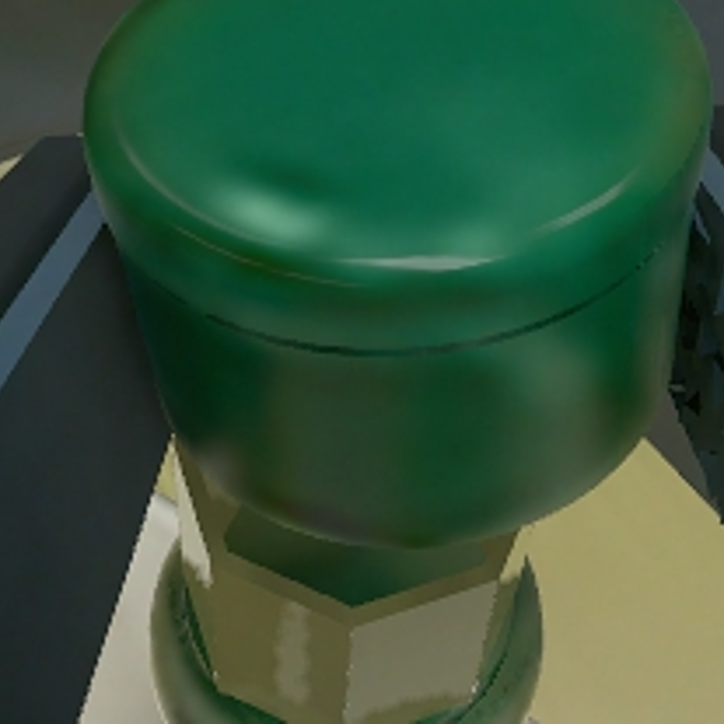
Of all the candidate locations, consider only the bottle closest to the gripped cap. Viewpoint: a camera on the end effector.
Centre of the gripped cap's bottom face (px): (413, 327)
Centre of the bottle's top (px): (361, 449)
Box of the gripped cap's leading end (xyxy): [156, 157, 672, 553]
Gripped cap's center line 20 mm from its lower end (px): (396, 94)
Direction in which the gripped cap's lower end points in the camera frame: [0.05, 0.75, 0.66]
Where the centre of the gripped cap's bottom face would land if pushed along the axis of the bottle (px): (397, 470)

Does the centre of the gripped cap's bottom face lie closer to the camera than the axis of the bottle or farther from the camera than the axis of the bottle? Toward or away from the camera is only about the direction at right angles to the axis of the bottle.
Closer

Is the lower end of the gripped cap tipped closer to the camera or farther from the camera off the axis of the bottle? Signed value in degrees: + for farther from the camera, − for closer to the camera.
-1

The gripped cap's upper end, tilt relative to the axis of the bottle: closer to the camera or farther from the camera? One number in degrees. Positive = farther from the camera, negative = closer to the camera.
+1

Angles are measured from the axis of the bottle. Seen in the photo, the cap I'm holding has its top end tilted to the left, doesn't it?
Yes

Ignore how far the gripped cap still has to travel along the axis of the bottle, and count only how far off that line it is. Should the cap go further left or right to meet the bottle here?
left

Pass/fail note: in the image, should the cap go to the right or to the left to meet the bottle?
To the left
